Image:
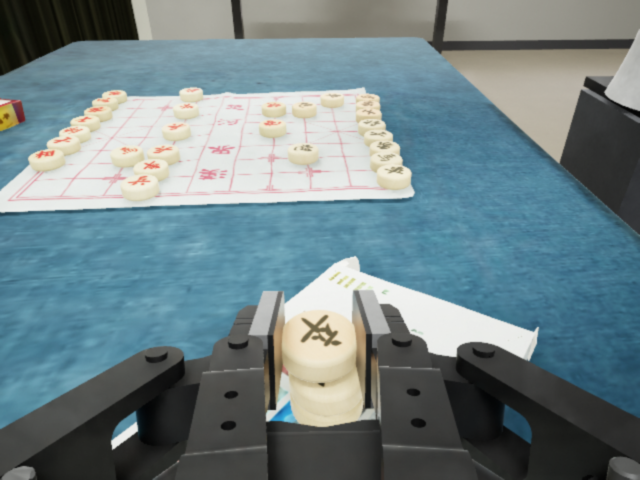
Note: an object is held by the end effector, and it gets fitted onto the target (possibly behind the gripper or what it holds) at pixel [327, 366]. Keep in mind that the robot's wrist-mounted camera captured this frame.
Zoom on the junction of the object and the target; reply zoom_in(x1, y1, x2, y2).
zoom_in(240, 280, 410, 450)
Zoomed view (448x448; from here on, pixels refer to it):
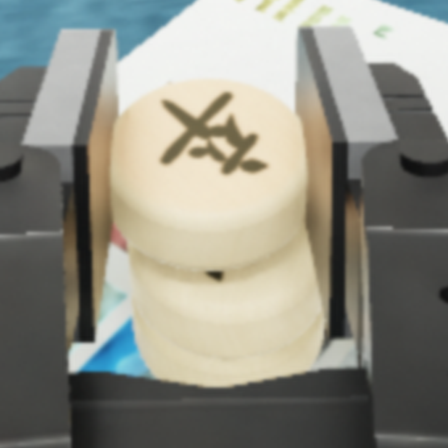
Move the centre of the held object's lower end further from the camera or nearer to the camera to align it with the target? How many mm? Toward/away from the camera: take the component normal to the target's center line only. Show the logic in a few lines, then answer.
Leading end at (208, 198), target at (229, 227)
Gap along the axis ≈ 2.2 mm
Pushed straight on, it lands at (208, 210)
Its miss has a component of 17.5 px further from the camera
Scale that way ≈ 6.09 px/mm
Offset = 17.5 / 6.09 = 2.9 mm
Answer: 2.9 mm nearer
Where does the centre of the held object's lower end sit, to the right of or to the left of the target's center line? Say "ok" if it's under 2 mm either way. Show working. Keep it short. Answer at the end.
Leading end at (208, 198), target at (229, 227)
Gap along the axis ≈ 2.2 mm
Pushed straight on, it lands at (208, 210)
Its miss has a component of 20.6 px to the left
Scale that way ≈ 7.94 px/mm
Offset = 20.6 / 7.94 = 2.6 mm
Answer: left
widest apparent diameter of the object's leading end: 201 px
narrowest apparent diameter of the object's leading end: 149 px
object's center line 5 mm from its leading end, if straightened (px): (208, 169)
